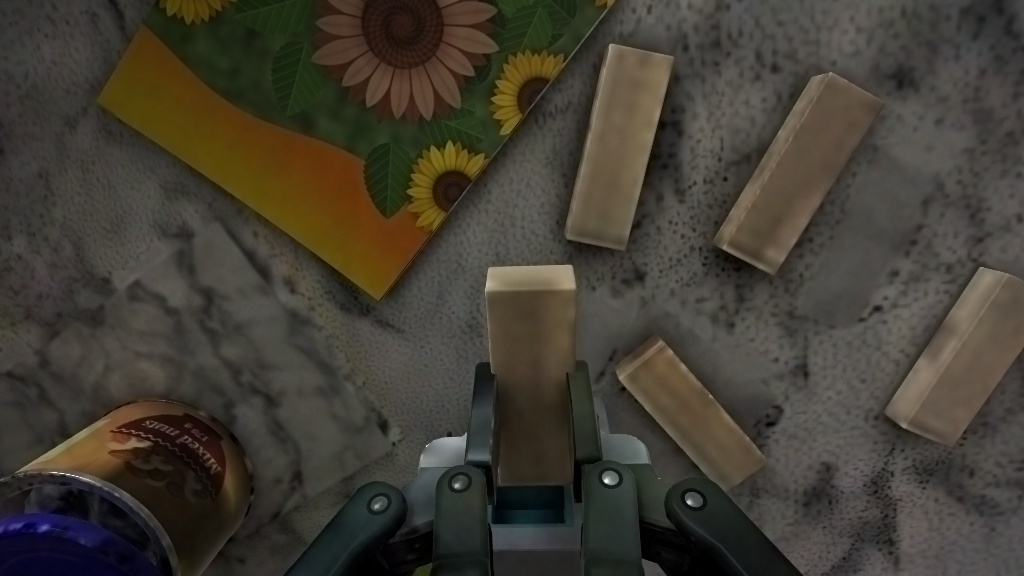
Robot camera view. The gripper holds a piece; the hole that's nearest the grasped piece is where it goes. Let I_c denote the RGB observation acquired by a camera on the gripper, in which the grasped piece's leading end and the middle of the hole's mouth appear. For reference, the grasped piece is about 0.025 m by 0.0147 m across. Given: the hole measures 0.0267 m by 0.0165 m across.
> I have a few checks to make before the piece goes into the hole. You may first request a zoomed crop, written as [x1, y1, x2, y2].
[330, 226, 680, 576]
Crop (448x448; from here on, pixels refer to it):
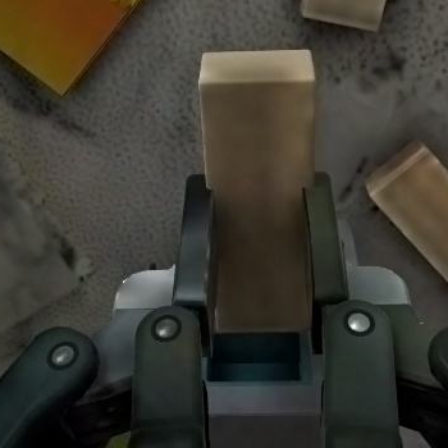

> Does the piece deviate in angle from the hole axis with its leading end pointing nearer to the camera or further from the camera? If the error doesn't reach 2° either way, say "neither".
neither

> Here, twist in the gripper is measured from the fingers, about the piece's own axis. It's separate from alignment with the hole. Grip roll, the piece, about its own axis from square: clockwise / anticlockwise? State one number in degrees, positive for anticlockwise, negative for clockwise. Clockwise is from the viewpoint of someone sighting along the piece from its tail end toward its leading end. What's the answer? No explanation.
0.3

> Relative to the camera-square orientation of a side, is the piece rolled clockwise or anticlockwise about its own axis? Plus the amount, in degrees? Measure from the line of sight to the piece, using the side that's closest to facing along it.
Clockwise, 0.1°

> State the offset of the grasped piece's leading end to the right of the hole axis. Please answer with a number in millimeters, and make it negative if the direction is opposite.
3.0

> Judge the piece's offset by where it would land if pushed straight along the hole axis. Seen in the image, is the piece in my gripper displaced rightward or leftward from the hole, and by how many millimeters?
Rightward, 3.0 mm
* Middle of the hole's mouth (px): (254, 356)
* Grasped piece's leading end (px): (263, 311)
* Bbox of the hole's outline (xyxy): [205, 332, 303, 382]
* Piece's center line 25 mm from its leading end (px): (261, 240)
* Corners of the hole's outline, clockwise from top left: (208, 333), (299, 332), (303, 380), (205, 382)
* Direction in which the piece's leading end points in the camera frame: [0.04, 0.88, 0.47]
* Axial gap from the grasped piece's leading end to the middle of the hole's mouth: 17.8 mm
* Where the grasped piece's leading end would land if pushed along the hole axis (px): (264, 356)
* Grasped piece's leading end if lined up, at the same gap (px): (252, 311)
